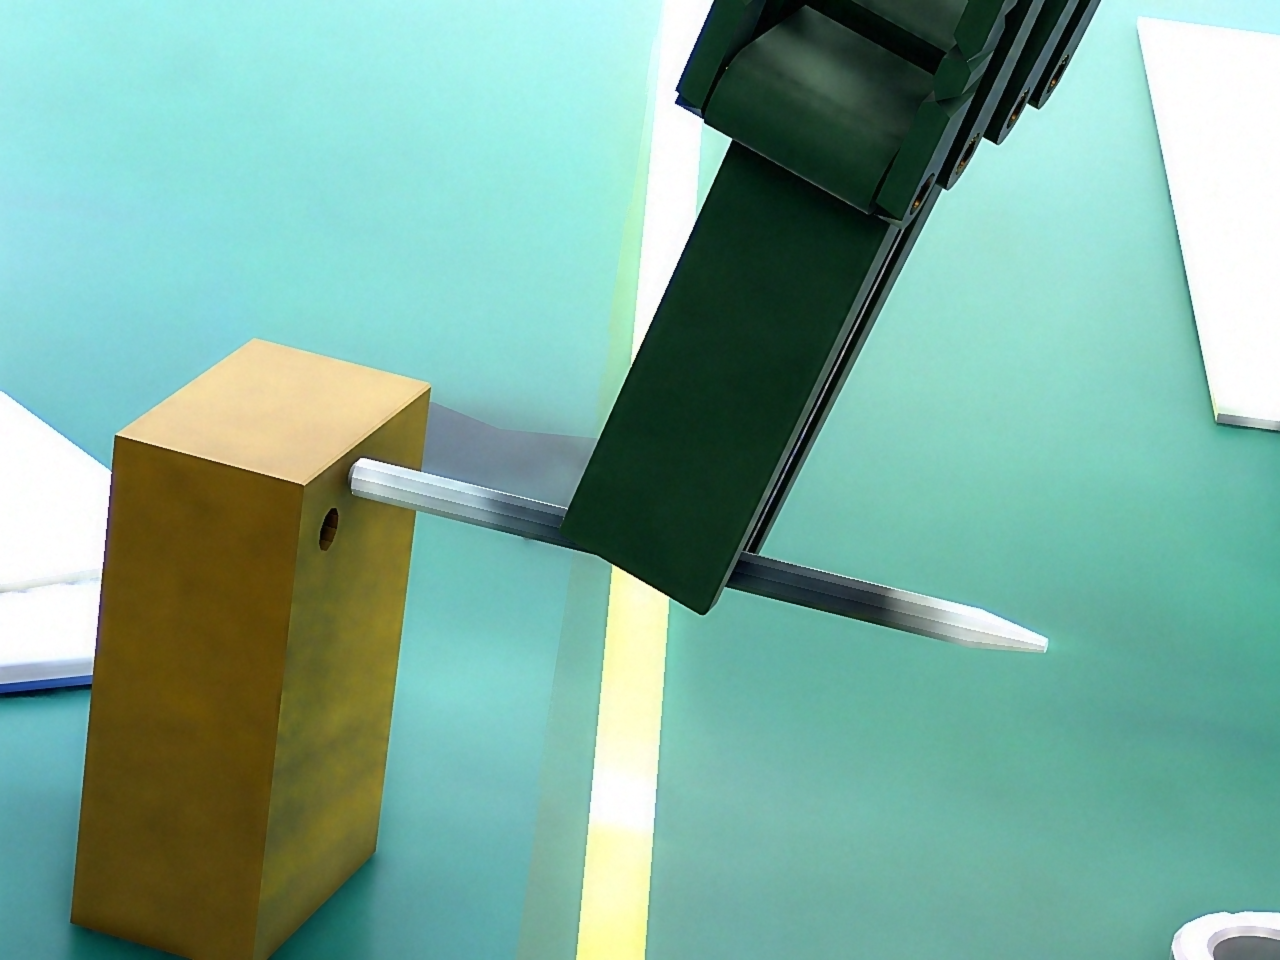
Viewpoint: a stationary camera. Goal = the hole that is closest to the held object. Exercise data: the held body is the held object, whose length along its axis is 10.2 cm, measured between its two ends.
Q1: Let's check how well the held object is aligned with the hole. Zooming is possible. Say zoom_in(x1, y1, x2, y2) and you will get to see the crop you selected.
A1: zoom_in(280, 310, 590, 620)
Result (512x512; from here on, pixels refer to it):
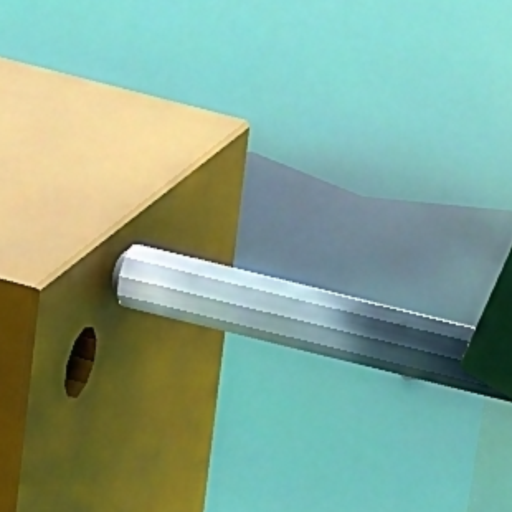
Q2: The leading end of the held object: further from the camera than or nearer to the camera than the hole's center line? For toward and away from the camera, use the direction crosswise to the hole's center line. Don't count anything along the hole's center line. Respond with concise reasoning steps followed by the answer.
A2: Leading end at [119, 272], hole at [80, 362]
Gap along the axis ≈ 0.8 mm
Pushed straight in, it lands at [110, 270]
Its miss has a component of 5.4 px further from the camera
Scale that way ≈ 3.9 px/mm
Offset = 5.4 / 3.9 = 1.4 mm
So: Further
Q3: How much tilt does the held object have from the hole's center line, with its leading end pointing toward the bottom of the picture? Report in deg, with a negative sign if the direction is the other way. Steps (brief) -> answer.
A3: Leading end at [119, 272]
20 mm back along its center line: [335, 325]
If it were straight, that would be at [336, 329]
The difference has a component of 3.6 px toward the top of the picture
At about 11.82 px/mm, that's 3.6 / 11.82 = 0.3 mm
Its tail end leans asin(0.3 / 20) = 1° that way, so its leading end points toward the bottom of the picture
So: 1
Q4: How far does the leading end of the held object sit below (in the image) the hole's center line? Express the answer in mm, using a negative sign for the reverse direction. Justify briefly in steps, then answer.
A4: Leading end at [119, 272], hole at [80, 362]
Gap along the axis ≈ 0.8 mm
Pushed straight in, it lands at [110, 270]
Its miss has a component of 97.3 px toward the top of the picture
Scale that way ≈ 11.73 px/mm
Offset = 97.3 / 11.73 = 8.3 mm
So: -8.3
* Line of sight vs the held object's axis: 70°
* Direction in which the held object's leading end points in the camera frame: [-0.93, -0.23, 0.29]
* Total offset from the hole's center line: 8.4 mm
